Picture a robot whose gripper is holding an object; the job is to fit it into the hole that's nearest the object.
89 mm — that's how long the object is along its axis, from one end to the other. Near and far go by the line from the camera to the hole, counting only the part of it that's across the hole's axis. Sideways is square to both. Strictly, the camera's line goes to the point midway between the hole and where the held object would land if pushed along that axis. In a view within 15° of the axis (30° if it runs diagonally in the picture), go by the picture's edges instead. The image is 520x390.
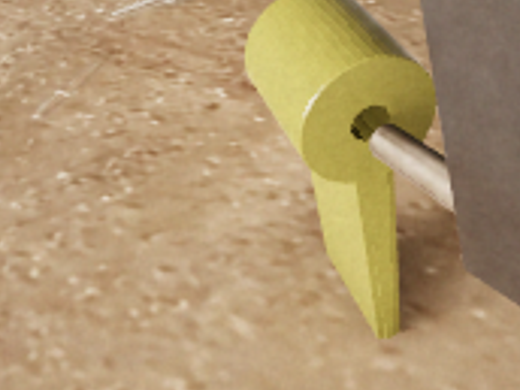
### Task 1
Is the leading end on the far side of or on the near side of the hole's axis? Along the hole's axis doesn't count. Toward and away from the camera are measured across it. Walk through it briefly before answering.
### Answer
Leading end at (382, 139), hole at (370, 123)
Gap along the axis ≈ 9.2 mm
Pushed straight in, it lands at (356, 107)
Its miss has a component of 20.8 px to the near side
Scale that way ≈ 4.34 px/mm
Offset = 20.8 / 4.34 = 4.8 mm
Final answer: Near side
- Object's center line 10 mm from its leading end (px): (425, 168)
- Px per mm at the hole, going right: 6.0
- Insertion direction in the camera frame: [-0.33, -0.51, 0.79]
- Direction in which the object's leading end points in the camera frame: [-0.49, -0.37, 0.79]
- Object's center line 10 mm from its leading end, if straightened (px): (414, 178)
